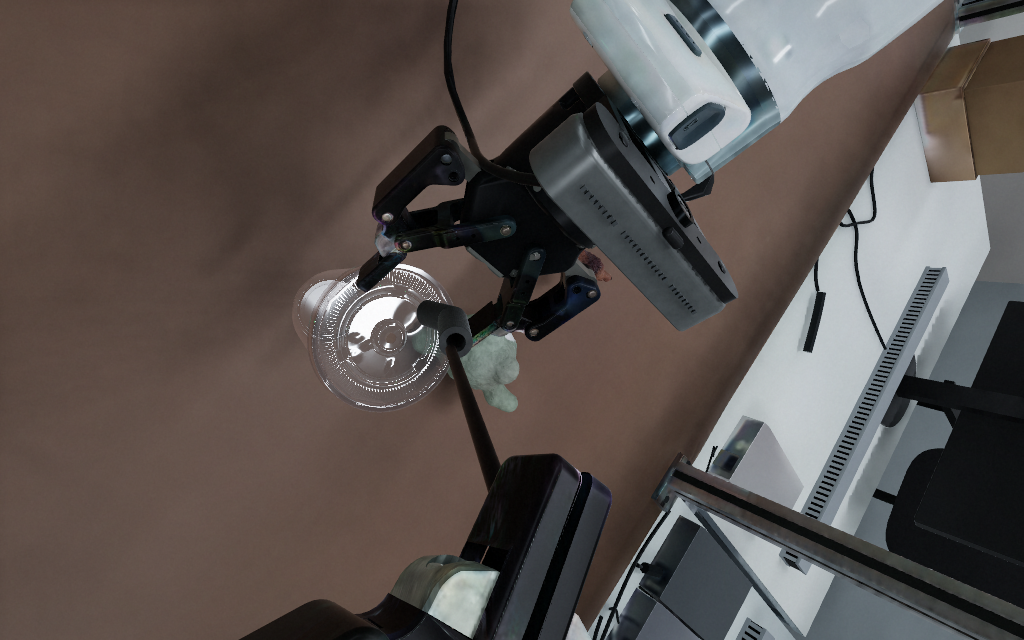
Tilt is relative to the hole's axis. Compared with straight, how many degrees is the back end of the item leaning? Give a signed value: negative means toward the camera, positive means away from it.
-4°
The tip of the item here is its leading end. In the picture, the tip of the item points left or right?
left
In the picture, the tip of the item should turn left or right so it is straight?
right
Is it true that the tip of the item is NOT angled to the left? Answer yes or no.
no
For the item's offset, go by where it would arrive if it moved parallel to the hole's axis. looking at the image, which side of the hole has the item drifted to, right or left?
left
